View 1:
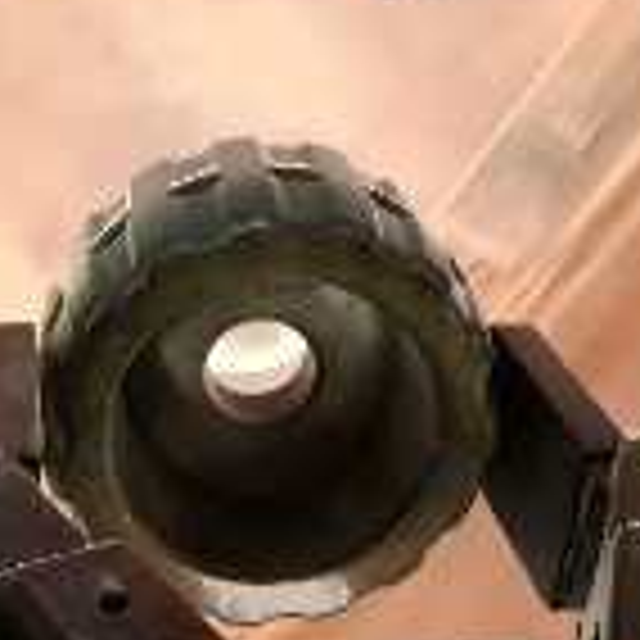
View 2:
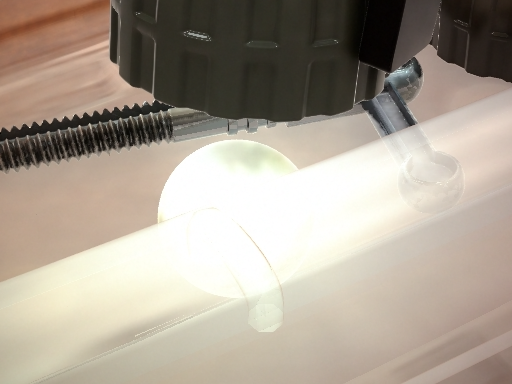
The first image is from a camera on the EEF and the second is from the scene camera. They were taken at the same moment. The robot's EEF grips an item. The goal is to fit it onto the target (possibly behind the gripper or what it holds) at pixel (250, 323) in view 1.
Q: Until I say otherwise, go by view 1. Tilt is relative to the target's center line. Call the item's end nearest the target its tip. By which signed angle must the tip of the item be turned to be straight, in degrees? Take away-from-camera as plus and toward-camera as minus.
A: -11°
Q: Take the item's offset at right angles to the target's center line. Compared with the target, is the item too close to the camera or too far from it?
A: Too close
